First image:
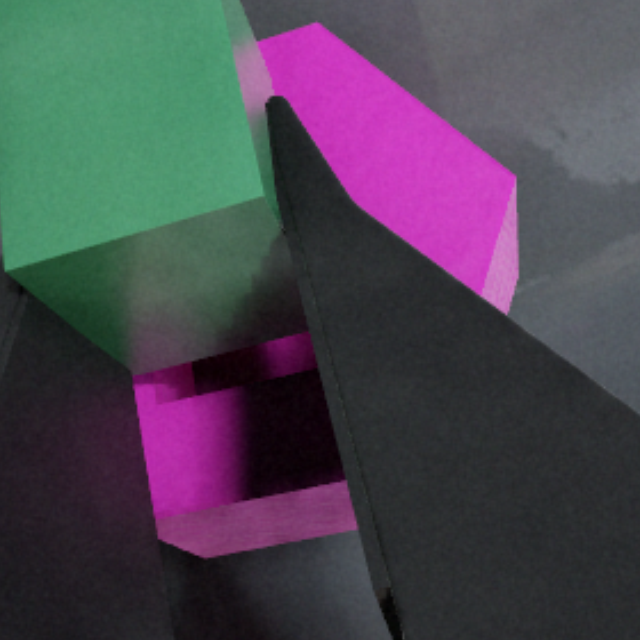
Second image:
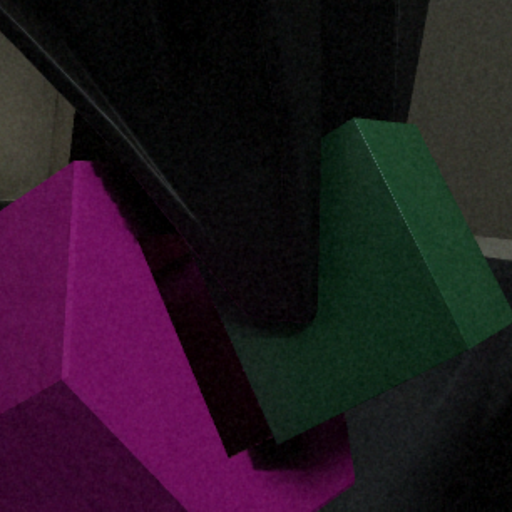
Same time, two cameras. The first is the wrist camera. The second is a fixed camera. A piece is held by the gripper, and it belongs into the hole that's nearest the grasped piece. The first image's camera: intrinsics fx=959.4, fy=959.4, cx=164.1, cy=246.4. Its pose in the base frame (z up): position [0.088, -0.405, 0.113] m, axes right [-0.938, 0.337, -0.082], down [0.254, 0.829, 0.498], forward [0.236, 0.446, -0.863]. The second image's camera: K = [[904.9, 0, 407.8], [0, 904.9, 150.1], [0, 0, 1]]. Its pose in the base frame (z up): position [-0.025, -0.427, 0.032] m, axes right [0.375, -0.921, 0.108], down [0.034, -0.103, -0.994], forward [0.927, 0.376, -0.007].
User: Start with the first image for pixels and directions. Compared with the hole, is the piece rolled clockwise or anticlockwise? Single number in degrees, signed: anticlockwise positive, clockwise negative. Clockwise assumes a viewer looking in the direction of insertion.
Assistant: 0.9
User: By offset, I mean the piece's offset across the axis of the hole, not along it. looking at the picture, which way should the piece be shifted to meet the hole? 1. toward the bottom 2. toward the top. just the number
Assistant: 1
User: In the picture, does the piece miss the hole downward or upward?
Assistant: It misses upward in the picture.
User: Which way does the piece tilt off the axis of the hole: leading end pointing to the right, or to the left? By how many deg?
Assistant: 0.5° left
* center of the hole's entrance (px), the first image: [228, 251]
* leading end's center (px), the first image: [204, 219]
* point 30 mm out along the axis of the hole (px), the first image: [158, 147]
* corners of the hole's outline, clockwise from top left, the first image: [124, 161], [294, 110], [352, 359], [156, 405]
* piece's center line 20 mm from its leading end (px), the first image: [156, 147]
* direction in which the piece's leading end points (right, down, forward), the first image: [0.32, 0.40, 0.86]
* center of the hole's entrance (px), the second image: [227, 332]
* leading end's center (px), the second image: [268, 320]
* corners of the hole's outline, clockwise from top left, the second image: [136, 236], [226, 228], [309, 417], [228, 459]
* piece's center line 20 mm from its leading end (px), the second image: [360, 269]
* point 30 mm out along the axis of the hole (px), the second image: [364, 256]
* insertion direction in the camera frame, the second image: [-0.82, 0.48, 0.31]
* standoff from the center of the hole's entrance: 8.0 mm
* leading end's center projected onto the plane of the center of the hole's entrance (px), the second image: [233, 339]
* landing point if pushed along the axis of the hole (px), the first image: [221, 243]
